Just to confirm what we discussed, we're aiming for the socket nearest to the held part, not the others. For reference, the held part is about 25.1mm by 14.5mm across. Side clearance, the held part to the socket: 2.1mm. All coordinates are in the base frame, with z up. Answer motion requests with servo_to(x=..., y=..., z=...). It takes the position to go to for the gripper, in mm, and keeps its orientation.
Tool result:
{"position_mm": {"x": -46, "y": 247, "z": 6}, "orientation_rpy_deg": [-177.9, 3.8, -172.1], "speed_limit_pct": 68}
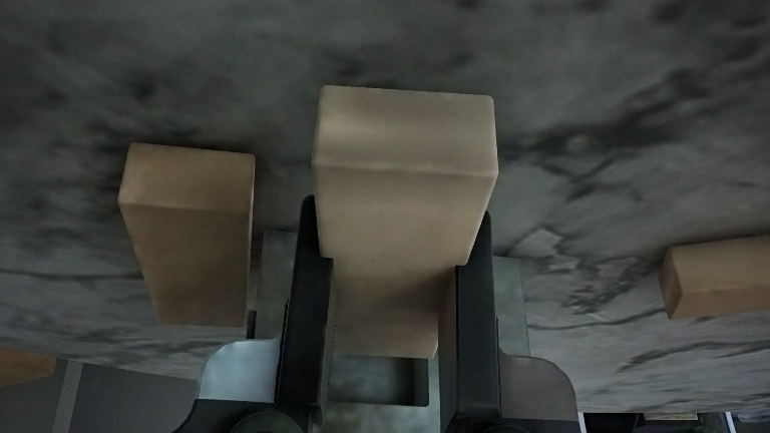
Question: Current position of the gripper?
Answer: {"x": -46, "y": 247, "z": 6}
